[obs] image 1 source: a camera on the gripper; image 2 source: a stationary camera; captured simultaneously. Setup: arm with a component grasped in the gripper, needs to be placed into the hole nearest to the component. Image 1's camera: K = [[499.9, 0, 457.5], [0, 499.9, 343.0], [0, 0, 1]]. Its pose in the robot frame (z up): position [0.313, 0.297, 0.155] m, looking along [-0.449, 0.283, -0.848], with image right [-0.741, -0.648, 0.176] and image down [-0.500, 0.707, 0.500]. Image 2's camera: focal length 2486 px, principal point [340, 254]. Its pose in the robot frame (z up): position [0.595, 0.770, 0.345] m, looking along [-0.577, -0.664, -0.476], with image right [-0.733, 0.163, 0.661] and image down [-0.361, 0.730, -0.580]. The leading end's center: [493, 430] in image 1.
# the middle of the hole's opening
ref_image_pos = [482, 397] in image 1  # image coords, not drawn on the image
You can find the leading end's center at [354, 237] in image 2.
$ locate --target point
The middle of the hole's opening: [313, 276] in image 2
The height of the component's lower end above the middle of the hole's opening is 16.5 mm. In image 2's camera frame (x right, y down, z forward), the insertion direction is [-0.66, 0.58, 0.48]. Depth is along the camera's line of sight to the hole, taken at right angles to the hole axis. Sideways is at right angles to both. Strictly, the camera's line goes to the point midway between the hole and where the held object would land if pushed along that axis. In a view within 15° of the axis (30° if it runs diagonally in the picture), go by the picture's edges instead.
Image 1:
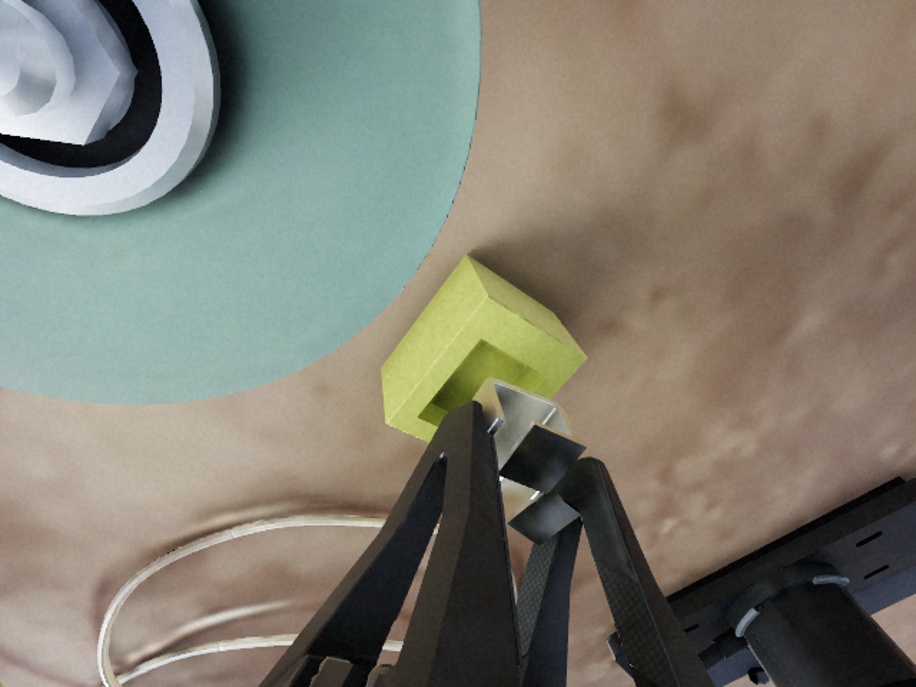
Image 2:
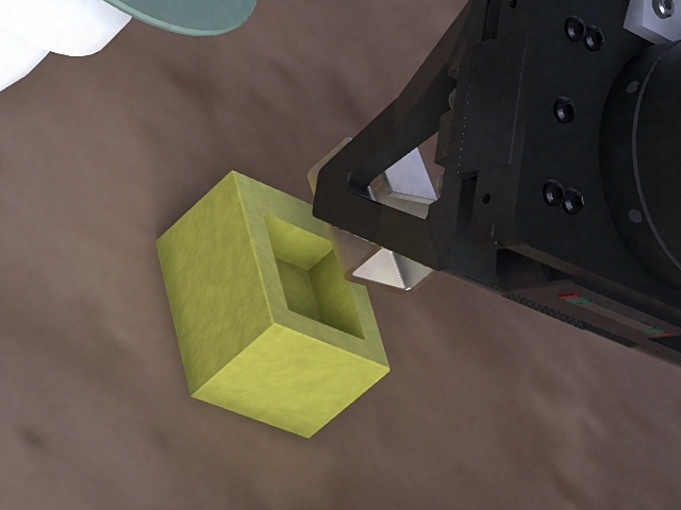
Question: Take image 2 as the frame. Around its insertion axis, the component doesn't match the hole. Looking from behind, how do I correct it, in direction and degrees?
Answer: Clockwise by 8°
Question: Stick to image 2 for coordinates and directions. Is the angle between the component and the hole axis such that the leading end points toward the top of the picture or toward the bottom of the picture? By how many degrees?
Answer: 1° up
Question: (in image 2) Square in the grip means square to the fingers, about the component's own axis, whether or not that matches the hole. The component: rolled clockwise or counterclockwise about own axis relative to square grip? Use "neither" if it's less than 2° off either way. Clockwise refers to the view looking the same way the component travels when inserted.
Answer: counterclockwise
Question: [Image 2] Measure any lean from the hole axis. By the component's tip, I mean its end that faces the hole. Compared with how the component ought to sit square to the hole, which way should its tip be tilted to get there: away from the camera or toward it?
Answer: Toward it
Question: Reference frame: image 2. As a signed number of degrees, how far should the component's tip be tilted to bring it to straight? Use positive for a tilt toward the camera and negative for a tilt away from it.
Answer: +2°
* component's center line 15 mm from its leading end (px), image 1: [505, 468]
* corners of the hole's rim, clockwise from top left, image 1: [480, 338], [547, 377], [483, 448], [416, 417]
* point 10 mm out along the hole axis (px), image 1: [489, 417]
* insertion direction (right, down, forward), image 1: [-0.18, -0.50, 0.85]
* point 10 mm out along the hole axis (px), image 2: [339, 253]
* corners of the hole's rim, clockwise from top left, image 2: [262, 211], [337, 244], [365, 340], [288, 309]
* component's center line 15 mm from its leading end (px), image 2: [393, 204]
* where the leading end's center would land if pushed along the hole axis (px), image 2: [311, 274]
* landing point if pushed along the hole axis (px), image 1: [481, 395]
